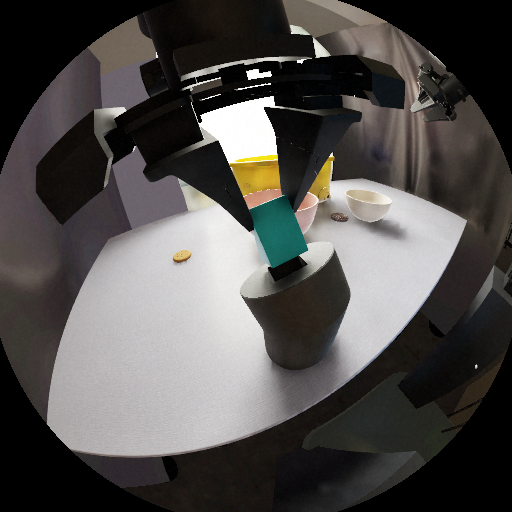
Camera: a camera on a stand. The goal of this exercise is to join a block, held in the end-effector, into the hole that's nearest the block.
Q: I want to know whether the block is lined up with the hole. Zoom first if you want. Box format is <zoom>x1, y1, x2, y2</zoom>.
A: <zoom>210, 180, 350, 320</zoom>
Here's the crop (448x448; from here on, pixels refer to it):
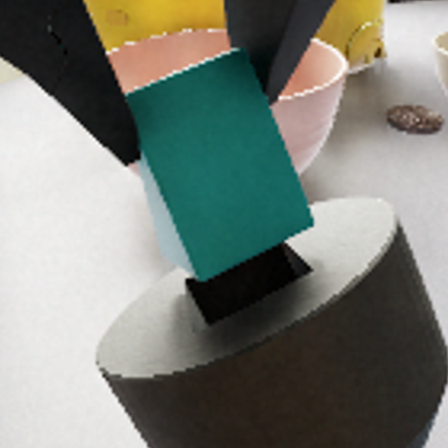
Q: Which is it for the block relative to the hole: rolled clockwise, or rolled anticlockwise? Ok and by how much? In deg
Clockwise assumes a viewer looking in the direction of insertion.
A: 12° anticlockwise
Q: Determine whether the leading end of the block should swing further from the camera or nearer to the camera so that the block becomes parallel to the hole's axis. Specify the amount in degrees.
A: 1° further
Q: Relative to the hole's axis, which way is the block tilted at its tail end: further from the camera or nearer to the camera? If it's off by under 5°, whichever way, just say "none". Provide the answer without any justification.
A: none
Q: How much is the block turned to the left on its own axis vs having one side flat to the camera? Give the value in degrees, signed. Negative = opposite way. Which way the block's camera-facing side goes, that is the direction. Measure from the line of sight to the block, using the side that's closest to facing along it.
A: -14
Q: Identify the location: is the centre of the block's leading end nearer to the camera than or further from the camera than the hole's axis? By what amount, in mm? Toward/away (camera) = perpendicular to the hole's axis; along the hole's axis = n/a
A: Hard to tell from this view: somewhere between 5.0 mm nearer and 6.0 mm further. I'd look again from closer, or from another side.
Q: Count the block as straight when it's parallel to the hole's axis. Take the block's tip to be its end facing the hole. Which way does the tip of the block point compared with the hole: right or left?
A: Left
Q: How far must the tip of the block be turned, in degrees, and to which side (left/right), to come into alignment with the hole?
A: 5 degrees, right
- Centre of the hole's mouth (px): (239, 276)
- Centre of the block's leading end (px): (231, 243)
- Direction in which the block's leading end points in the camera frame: [0.40, 0.90, 0.17]
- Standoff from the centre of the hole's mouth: 8.4 mm
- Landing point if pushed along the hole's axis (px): (247, 272)
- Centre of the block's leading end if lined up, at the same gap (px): (224, 247)
